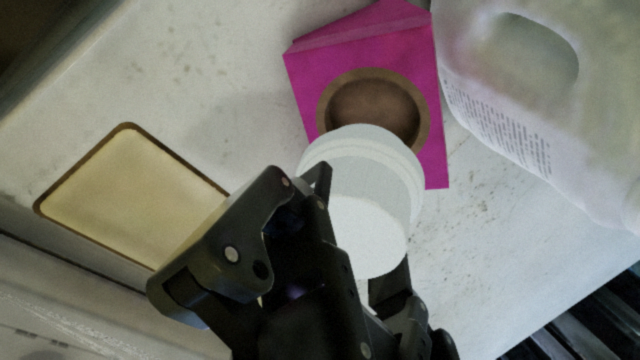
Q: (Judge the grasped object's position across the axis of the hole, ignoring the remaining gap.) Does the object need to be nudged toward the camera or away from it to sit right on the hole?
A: Toward it
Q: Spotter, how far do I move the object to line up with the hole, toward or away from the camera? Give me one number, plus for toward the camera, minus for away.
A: +16.8 mm
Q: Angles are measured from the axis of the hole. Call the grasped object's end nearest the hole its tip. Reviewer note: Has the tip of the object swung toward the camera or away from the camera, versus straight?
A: The tip has swung 2° toward the camera.
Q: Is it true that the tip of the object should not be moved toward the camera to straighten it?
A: Yes
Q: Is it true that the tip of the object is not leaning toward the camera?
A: No
